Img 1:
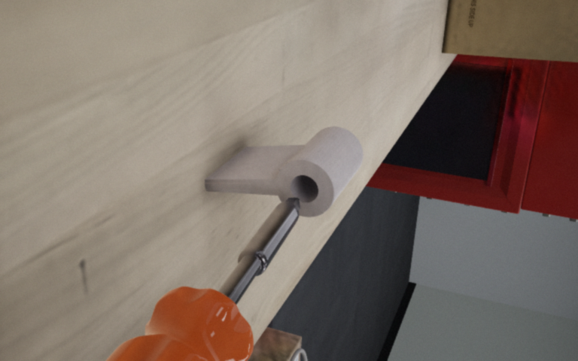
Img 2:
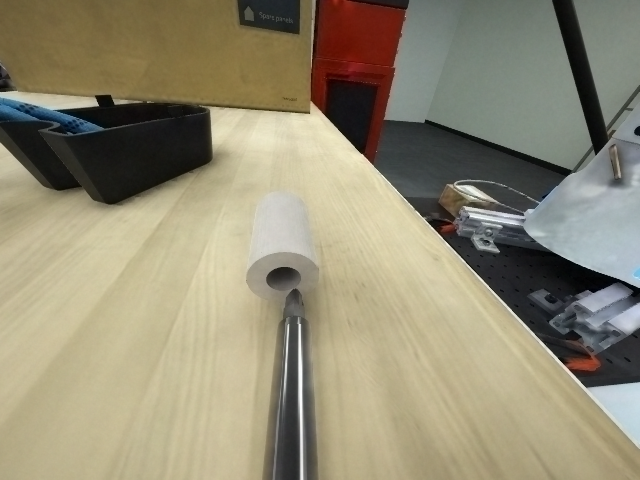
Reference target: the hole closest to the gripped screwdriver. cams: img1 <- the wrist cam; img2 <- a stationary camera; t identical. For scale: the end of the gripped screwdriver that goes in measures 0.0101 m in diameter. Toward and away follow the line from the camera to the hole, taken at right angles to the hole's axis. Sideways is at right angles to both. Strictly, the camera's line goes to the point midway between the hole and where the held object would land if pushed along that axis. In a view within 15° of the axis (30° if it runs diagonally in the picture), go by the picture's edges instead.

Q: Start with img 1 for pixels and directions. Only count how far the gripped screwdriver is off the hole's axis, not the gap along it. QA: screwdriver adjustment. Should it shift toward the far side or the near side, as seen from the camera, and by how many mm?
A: Near side, 4.2 mm
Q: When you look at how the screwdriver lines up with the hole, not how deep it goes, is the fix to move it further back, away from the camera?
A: No
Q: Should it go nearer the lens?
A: Yes
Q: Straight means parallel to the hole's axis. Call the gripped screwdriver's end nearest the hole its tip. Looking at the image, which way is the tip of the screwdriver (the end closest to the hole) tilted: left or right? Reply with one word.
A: left
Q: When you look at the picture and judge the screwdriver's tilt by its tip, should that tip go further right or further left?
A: The tip should go further right.
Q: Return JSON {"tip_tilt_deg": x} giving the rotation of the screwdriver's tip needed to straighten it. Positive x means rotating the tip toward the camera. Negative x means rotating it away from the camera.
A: {"tip_tilt_deg": 7}
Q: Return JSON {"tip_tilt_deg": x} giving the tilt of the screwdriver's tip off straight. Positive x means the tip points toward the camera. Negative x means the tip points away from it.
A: {"tip_tilt_deg": -7}
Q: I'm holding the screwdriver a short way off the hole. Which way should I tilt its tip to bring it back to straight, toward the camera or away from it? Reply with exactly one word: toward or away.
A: toward
